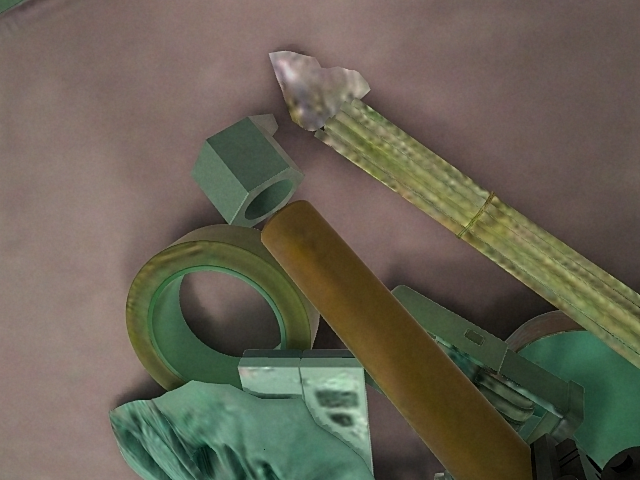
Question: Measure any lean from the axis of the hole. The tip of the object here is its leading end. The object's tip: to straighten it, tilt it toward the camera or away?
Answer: Toward, by 7°.
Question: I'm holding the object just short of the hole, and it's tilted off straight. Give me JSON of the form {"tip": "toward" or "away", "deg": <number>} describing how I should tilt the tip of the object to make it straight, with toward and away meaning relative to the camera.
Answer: {"tip": "toward", "deg": 7}
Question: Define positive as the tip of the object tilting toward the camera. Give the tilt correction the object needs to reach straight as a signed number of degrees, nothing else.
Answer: 7
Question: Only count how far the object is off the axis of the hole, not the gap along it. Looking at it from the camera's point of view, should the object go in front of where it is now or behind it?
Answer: behind
